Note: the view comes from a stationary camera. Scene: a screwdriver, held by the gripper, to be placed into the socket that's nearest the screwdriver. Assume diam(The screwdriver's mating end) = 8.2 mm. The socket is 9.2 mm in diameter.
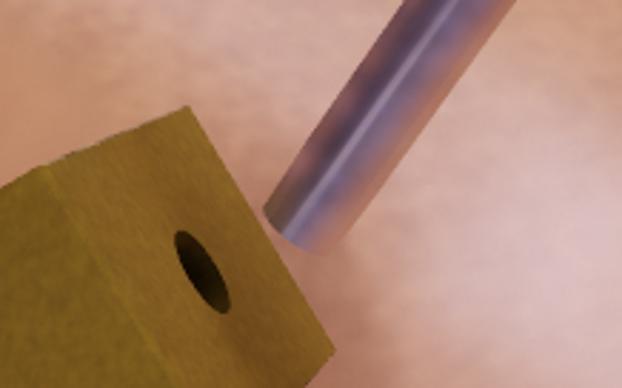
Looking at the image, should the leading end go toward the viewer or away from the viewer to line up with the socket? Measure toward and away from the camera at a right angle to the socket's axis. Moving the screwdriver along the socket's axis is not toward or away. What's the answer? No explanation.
away
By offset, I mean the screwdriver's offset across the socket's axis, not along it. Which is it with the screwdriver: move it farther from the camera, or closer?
Move it farther from the camera, 2.8 mm.
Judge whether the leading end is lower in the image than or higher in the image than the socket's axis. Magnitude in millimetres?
1.0 mm lower
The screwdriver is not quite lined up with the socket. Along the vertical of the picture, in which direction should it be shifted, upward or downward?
Upward
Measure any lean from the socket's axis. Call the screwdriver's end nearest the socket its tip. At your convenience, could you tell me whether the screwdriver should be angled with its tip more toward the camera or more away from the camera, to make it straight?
Toward
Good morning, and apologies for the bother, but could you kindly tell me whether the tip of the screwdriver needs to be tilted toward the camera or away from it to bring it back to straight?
Toward
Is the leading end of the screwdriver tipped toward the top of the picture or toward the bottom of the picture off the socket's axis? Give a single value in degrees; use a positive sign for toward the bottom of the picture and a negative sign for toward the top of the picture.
23
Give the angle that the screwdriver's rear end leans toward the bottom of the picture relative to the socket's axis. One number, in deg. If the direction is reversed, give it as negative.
-23
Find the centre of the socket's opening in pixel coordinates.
[202, 272]
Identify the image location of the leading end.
[297, 230]
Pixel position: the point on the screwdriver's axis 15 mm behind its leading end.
[386, 104]
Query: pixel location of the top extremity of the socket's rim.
[178, 230]
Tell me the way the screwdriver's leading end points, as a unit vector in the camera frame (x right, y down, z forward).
[-0.58, 0.75, 0.30]
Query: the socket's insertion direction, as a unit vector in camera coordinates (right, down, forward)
[-0.86, 0.47, 0.18]
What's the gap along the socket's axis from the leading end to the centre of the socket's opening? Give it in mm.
11.1 mm
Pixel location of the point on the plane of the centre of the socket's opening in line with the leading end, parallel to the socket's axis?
[199, 286]
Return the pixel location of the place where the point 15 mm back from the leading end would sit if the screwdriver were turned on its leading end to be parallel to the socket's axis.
[433, 152]
